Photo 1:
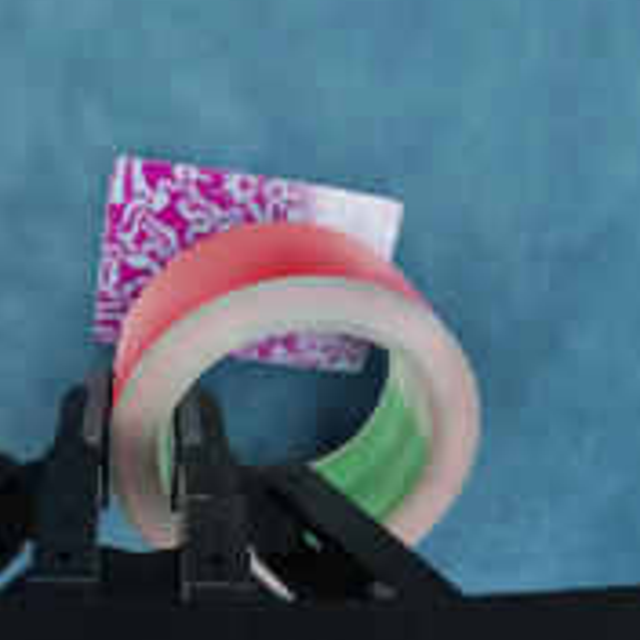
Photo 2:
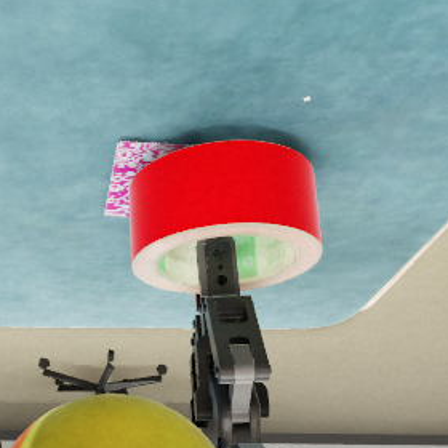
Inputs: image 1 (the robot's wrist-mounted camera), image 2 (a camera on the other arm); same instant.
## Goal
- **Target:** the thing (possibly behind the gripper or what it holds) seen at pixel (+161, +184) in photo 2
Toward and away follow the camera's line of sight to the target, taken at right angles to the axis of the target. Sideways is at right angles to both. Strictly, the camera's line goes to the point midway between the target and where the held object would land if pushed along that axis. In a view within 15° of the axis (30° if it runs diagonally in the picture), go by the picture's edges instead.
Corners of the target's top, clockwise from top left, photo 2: (118, 141), (228, 146), (196, 220), (105, 216)
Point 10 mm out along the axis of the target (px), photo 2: (161, 200)
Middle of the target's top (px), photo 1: (247, 270)
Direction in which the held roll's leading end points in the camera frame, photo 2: [-0.03, -0.96, 0.27]
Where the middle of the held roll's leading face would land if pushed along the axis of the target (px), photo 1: (272, 366)
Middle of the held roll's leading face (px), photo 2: (219, 187)
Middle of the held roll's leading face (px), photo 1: (276, 375)
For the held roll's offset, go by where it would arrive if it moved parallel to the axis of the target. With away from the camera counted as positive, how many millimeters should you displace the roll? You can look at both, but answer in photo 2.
8 mm
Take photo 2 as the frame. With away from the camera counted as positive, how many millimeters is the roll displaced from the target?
-8 mm
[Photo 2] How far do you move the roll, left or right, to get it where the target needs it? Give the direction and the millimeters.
32 mm left
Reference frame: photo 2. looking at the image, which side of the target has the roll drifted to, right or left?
right
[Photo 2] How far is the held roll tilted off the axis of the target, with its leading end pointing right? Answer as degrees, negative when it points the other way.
-2
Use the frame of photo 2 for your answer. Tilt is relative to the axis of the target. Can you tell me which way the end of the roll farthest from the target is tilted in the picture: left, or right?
Right
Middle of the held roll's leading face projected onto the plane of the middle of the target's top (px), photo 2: (219, 175)
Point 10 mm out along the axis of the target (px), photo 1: (252, 281)
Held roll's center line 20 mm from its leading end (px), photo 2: (222, 220)
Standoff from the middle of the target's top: 7 mm
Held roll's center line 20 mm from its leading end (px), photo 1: (286, 409)
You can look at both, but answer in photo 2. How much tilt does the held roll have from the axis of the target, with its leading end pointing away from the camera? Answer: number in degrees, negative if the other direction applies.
-1
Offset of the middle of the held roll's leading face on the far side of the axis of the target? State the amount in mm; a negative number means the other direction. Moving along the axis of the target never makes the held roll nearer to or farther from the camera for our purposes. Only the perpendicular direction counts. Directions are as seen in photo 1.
33
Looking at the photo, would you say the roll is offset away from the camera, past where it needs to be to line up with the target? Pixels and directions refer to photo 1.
Yes
